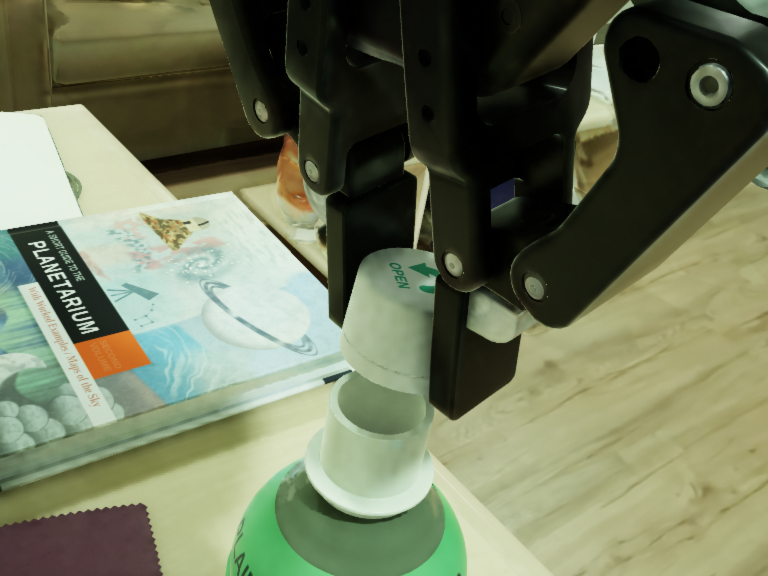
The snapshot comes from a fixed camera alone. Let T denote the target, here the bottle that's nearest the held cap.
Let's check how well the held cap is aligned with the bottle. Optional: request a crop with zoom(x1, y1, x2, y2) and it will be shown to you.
zoom(240, 220, 520, 500)
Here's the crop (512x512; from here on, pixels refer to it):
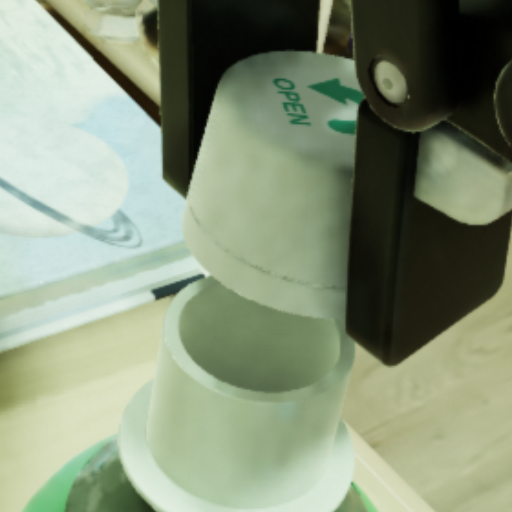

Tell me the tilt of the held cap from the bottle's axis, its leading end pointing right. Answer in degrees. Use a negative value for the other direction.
-3

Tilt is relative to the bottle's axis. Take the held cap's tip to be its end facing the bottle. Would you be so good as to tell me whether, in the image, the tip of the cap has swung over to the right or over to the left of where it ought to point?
It has swung 3° over to the left.

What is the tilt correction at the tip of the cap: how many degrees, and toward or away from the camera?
6° away from the camera

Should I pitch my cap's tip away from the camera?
Yes.

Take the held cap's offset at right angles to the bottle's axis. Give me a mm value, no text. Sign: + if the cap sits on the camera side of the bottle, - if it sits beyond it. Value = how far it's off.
-5.2

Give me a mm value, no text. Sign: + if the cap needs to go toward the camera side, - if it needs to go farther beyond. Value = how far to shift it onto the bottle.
5.2

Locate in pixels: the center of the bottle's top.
(259, 333)

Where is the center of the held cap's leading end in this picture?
(299, 245)

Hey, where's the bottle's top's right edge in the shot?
(356, 353)

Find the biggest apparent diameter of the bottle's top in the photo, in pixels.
195

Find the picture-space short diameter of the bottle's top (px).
129

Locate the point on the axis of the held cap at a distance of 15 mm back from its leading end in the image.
(326, 146)

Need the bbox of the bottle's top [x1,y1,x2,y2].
[163, 269, 356, 403]

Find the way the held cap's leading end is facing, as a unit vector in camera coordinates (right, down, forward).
[-0.22, 0.86, 0.47]

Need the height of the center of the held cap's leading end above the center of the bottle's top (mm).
11.2

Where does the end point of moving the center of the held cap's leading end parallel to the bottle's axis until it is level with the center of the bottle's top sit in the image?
(285, 311)
